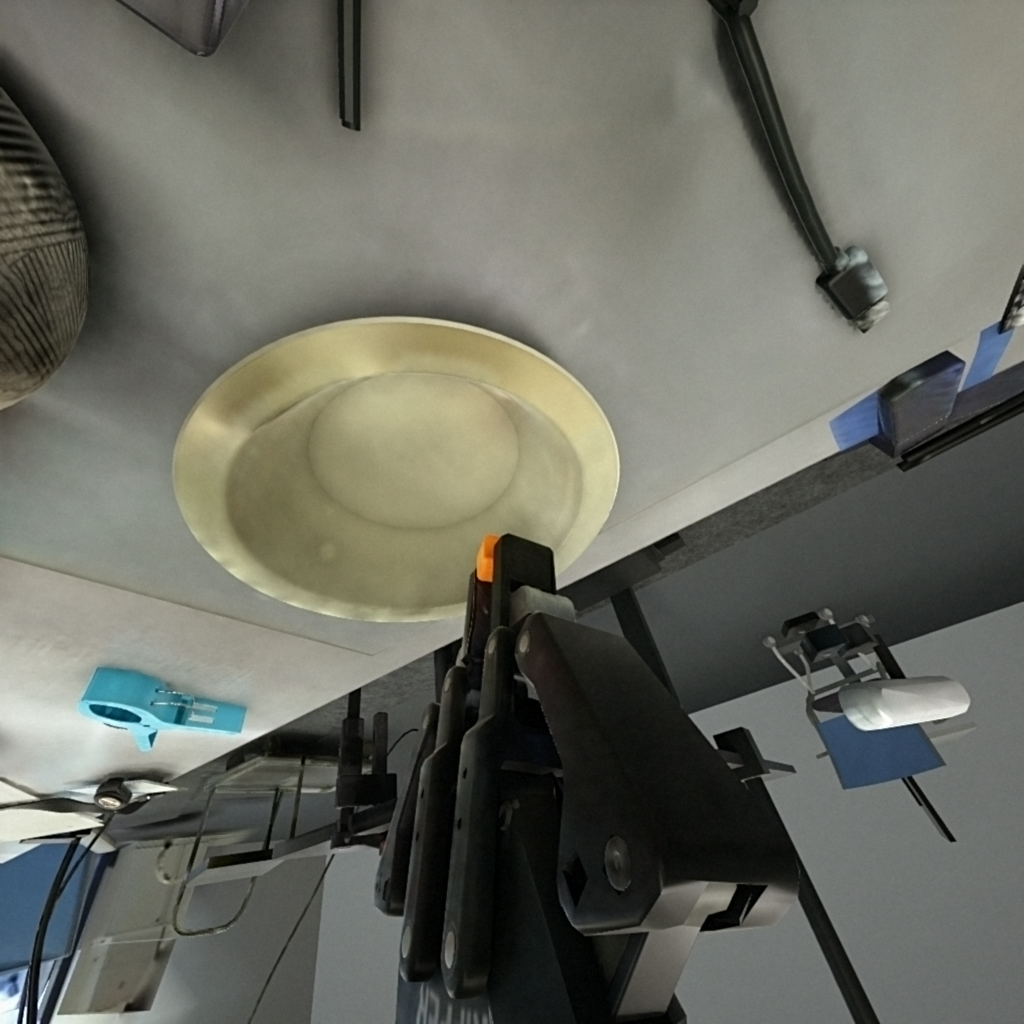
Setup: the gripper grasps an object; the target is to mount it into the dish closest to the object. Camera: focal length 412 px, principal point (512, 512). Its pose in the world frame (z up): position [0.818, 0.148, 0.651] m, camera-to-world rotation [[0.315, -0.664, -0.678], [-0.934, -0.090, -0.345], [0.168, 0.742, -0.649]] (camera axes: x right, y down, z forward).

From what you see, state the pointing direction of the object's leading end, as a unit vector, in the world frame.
[0.04, -0.03, -1.00]
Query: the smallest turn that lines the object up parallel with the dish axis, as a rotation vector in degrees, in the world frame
[2, 2, 0]
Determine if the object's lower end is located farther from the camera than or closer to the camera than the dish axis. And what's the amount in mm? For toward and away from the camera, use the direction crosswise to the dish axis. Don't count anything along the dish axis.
4.8 mm farther
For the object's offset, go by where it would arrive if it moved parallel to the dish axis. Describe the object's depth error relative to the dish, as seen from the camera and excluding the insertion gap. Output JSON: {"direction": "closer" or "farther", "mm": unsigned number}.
{"direction": "farther", "mm": 4.8}
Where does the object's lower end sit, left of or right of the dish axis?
Right
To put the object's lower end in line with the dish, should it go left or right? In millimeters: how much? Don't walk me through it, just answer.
30.6 mm left
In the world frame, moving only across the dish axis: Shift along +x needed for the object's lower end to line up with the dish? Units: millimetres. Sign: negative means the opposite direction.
-4.8
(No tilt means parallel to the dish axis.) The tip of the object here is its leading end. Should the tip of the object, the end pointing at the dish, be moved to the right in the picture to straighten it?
No
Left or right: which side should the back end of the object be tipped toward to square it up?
Right
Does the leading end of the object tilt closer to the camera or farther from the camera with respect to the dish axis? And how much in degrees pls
1° closer
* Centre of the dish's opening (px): (423, 524)
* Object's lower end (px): (505, 547)
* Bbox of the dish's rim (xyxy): [229, 373, 584, 607]
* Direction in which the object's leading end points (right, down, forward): [-0.13, -0.76, 0.63]
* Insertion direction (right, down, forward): [-0.17, -0.74, 0.65]
